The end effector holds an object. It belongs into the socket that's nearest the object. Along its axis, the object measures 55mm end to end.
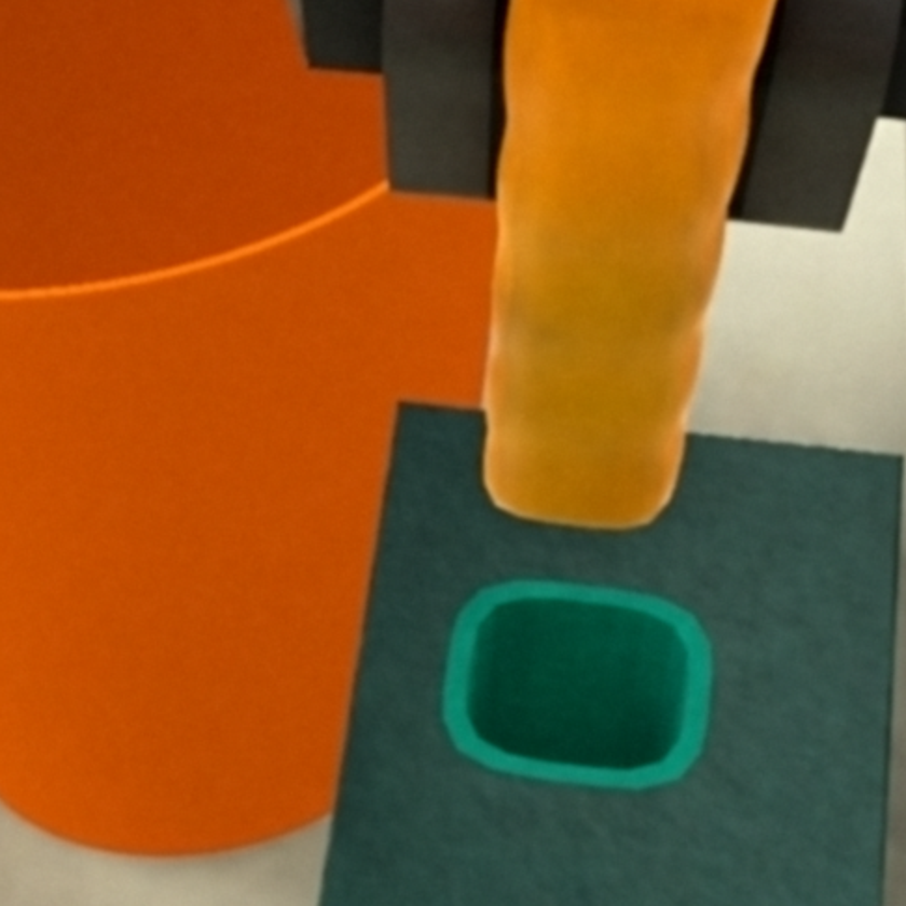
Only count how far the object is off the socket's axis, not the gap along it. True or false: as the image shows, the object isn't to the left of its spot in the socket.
False

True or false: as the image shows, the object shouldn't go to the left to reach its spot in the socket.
True

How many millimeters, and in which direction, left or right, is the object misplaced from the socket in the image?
1.7 mm, left

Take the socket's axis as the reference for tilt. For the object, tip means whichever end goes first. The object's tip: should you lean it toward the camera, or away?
toward

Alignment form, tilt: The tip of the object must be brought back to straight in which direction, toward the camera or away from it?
The tip must be brought back 8° toward the camera.

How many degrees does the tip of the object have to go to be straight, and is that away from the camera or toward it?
8°, toward the camera

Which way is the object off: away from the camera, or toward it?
toward
